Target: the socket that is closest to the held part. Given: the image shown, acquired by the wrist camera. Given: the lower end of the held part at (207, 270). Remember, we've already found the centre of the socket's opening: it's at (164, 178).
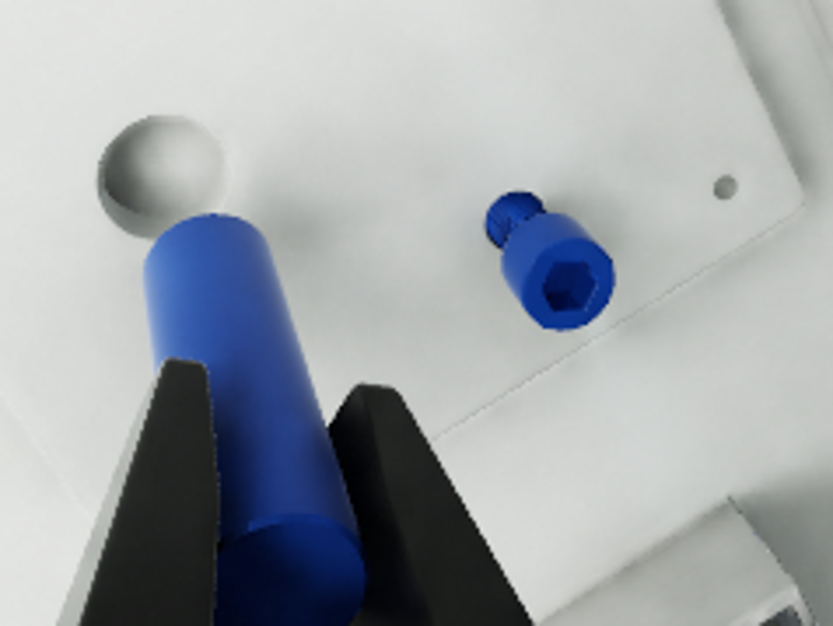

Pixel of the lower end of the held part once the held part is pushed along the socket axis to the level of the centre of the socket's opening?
(197, 226)

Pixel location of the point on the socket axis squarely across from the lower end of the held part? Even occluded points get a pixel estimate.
(172, 219)

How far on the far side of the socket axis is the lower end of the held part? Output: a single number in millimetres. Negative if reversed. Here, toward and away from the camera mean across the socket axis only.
7.7

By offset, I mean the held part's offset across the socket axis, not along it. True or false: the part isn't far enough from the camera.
False

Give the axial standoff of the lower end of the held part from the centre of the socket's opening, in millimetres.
12.3 mm

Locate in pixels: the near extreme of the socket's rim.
(151, 116)

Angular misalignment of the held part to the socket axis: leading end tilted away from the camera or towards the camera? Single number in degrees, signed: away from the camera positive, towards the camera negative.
-6

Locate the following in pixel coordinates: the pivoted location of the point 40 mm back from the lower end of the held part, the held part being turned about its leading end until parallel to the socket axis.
(255, 476)

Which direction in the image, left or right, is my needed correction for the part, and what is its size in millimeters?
Left, 2.9 mm

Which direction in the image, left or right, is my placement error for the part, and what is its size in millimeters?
Right, 2.9 mm

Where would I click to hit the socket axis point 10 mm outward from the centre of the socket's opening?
(170, 210)
